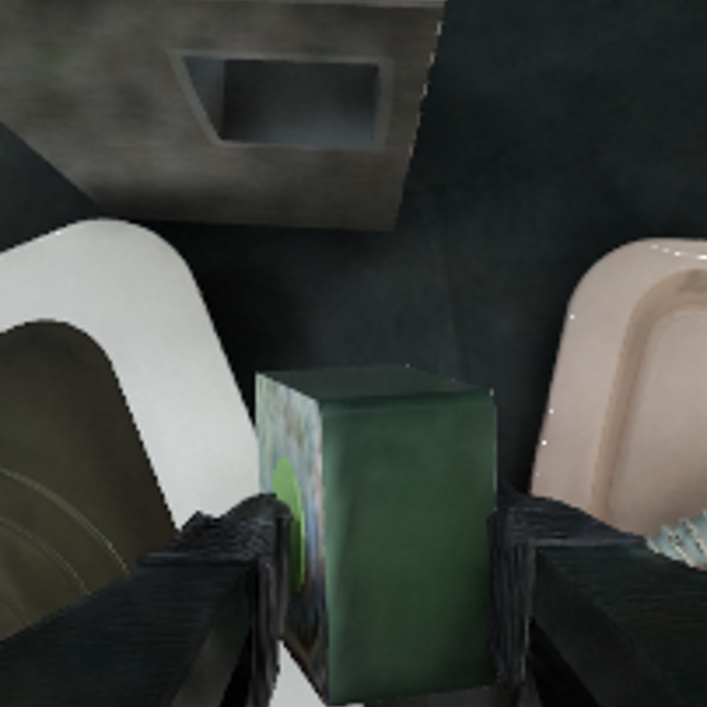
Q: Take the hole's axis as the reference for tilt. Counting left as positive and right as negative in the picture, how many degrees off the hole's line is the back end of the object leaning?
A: -5°
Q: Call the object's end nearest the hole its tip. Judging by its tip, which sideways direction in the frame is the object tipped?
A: Left
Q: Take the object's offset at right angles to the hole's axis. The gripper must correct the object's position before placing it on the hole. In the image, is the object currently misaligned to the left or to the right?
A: To the right
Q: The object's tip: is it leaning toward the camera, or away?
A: toward
